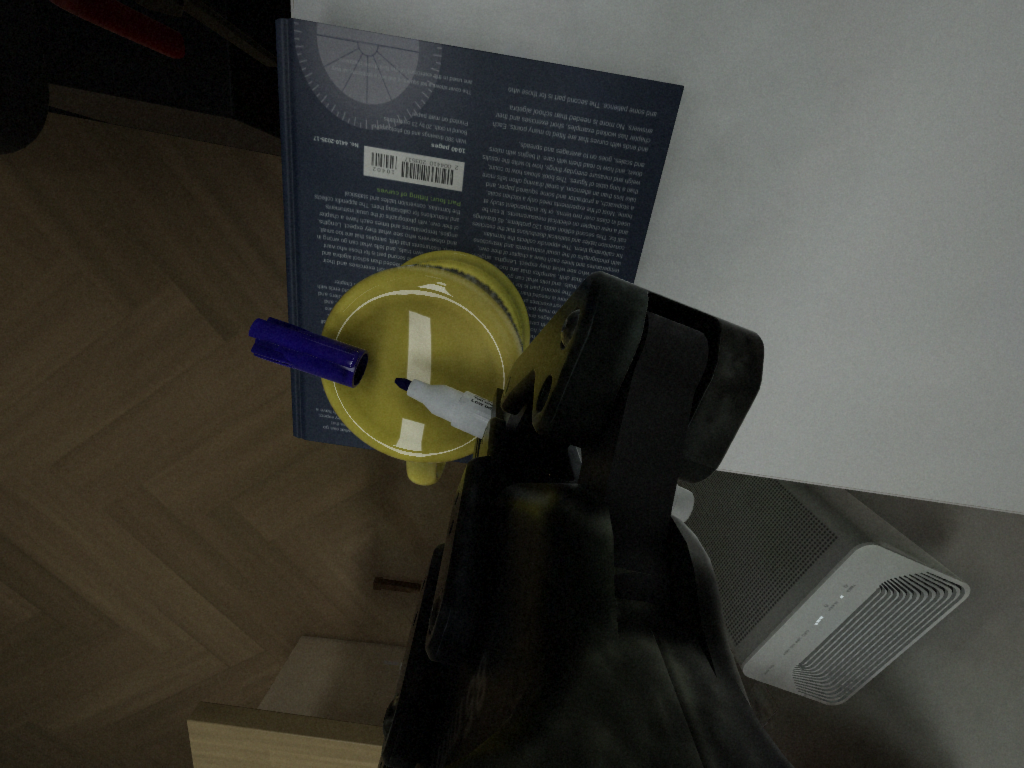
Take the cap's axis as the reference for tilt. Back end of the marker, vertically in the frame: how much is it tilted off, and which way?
5°, down
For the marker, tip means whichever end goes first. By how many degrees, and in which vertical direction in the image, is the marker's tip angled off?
5° up
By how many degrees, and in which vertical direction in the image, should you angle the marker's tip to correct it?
5° down
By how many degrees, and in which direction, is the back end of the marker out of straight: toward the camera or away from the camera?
11°, toward the camera
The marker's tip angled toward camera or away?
away
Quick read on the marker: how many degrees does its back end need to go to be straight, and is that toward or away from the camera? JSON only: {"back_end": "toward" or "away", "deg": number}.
{"back_end": "away", "deg": 11}
